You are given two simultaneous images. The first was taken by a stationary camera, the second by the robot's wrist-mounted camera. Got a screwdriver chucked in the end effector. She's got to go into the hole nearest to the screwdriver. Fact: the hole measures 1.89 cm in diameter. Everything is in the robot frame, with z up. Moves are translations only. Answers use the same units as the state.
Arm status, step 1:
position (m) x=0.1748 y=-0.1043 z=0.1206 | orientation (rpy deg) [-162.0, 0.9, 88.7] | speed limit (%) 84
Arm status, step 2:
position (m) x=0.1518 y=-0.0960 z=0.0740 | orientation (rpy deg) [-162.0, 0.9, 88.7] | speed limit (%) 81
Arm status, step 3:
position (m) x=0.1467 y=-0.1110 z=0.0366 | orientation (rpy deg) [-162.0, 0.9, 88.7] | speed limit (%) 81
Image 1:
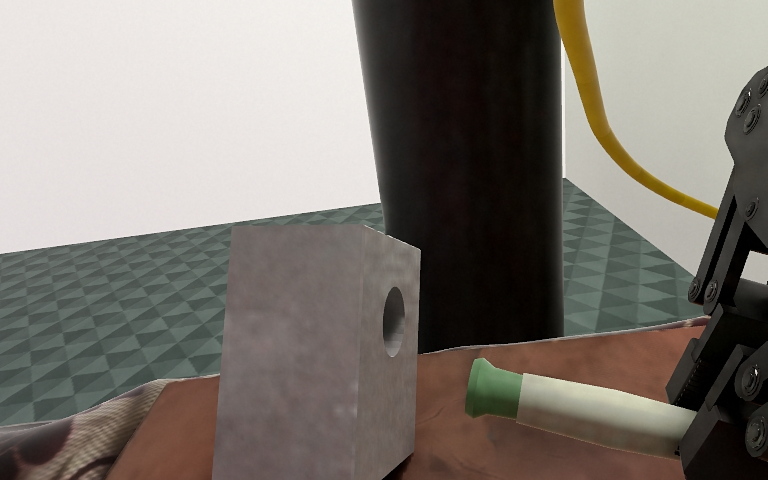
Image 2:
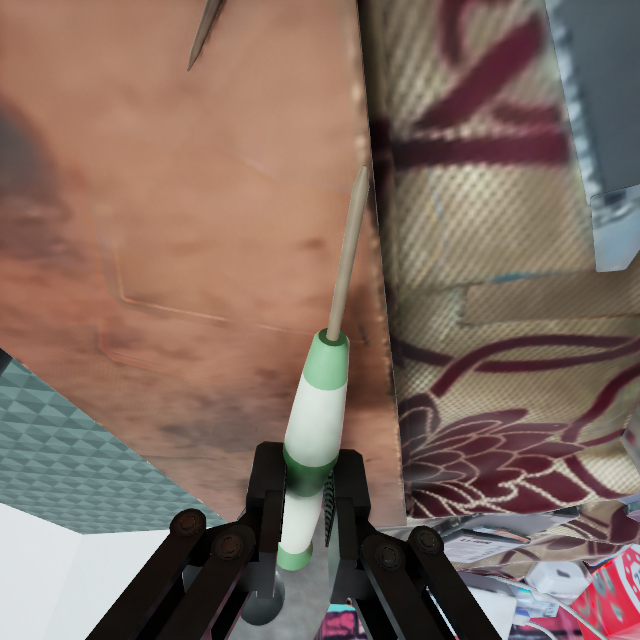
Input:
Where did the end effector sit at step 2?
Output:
x=0.1518 y=-0.0960 z=0.0740
